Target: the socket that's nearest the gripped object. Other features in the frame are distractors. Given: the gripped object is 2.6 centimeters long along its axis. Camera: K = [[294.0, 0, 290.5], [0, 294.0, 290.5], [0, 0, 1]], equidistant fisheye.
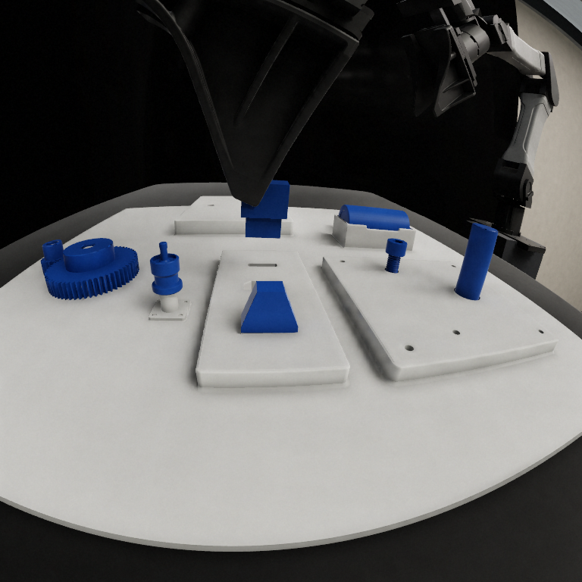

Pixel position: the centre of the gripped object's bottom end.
[262, 235]
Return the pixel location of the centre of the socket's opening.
[263, 284]
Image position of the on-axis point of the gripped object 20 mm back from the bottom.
[264, 194]
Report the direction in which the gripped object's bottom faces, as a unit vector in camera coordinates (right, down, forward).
[-0.09, 0.86, 0.50]
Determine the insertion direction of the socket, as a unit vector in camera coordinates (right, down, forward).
[-0.07, 0.90, 0.44]
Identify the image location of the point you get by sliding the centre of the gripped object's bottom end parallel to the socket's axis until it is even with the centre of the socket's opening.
[261, 278]
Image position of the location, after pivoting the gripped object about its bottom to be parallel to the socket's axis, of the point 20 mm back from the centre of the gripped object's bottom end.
[264, 194]
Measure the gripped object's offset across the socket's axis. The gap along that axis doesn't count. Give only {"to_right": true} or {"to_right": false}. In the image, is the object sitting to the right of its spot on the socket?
{"to_right": false}
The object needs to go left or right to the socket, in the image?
Right
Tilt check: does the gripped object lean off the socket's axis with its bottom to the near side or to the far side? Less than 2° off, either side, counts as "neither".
far side
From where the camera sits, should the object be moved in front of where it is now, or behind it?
in front
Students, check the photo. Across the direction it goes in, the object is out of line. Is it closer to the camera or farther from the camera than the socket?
Farther
